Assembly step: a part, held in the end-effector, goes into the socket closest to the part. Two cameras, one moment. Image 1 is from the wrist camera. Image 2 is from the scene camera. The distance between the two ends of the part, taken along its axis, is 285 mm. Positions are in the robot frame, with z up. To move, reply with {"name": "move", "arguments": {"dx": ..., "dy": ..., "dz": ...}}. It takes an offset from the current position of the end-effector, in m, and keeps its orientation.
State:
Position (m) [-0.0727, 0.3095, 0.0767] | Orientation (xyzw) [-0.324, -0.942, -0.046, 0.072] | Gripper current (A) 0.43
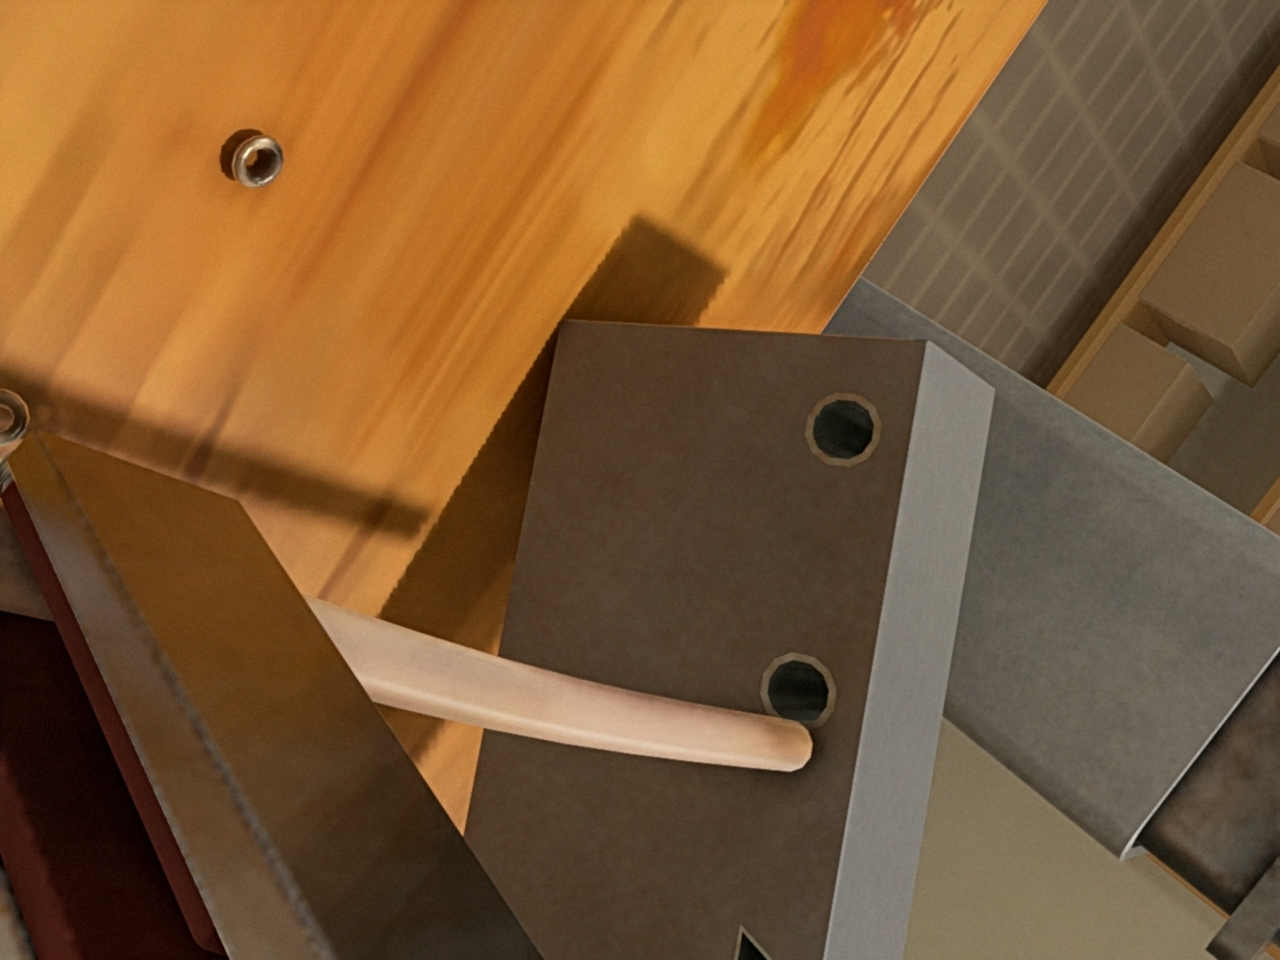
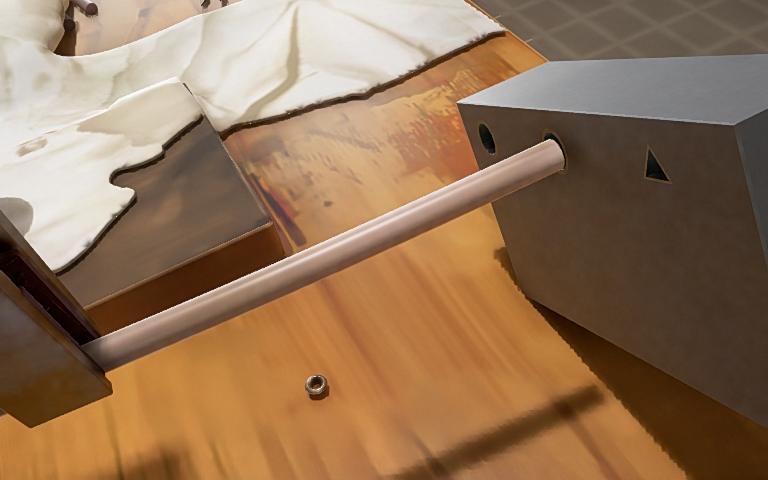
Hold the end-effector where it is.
{"name": "move", "arguments": {"dx": 0.0000, "dy": 0.0000, "dz": 0.0000}}
